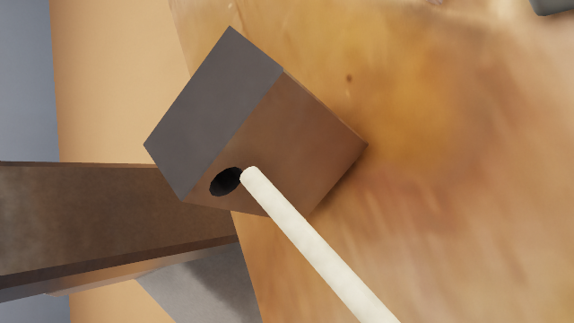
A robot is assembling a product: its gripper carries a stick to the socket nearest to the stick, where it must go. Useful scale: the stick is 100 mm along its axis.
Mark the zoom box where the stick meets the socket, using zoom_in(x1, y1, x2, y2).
zoom_in(180, 30, 410, 260)
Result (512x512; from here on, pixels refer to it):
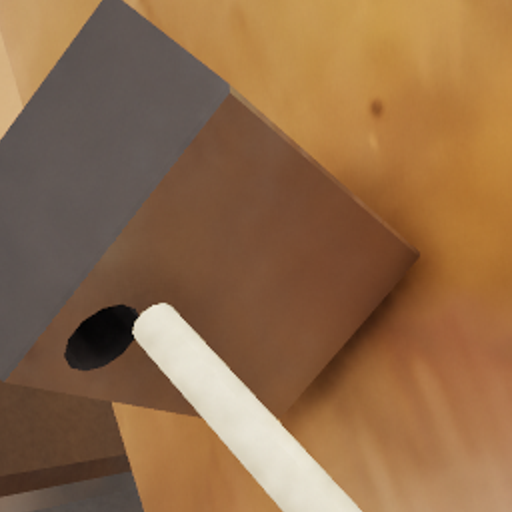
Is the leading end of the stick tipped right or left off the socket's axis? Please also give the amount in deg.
Left, 1°
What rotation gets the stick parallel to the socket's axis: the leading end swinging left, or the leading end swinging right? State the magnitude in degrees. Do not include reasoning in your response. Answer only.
Right, 1°
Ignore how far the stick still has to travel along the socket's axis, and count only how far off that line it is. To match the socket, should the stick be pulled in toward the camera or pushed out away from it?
Pushed out
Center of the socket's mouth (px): (103, 338)
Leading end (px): (153, 322)
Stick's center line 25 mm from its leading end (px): (319, 507)
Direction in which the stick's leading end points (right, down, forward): [-0.60, -0.59, 0.54]
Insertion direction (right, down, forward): [-0.60, -0.61, 0.52]
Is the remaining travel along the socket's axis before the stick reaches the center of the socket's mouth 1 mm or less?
No
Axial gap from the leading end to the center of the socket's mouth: 5.8 mm
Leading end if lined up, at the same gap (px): (132, 374)
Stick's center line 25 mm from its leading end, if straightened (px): (317, 510)
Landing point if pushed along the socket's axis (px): (122, 287)
